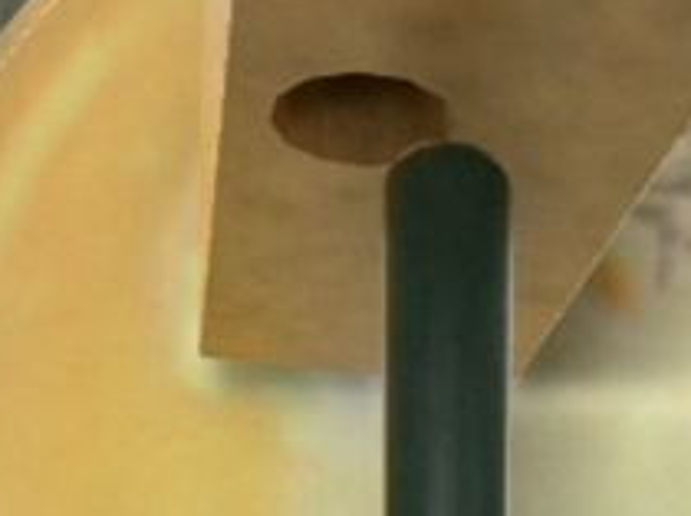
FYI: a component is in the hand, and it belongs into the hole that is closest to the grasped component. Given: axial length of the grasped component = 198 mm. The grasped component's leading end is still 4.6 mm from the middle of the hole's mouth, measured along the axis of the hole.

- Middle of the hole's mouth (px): (363,122)
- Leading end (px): (448,156)
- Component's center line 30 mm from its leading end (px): (445,435)
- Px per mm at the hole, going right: 9.7
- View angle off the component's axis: 57°
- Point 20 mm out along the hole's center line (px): (363,308)
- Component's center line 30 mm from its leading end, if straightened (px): (450,441)
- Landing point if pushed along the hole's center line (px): (447,114)

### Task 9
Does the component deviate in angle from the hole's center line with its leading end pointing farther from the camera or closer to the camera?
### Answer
Farther

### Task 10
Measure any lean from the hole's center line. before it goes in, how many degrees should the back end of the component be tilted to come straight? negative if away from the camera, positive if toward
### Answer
-3°

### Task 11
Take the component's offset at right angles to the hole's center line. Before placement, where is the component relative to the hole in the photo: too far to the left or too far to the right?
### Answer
It's too far to the right.

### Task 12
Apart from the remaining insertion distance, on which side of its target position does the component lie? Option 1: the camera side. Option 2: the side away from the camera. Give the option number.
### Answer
1

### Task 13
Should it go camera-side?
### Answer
No.
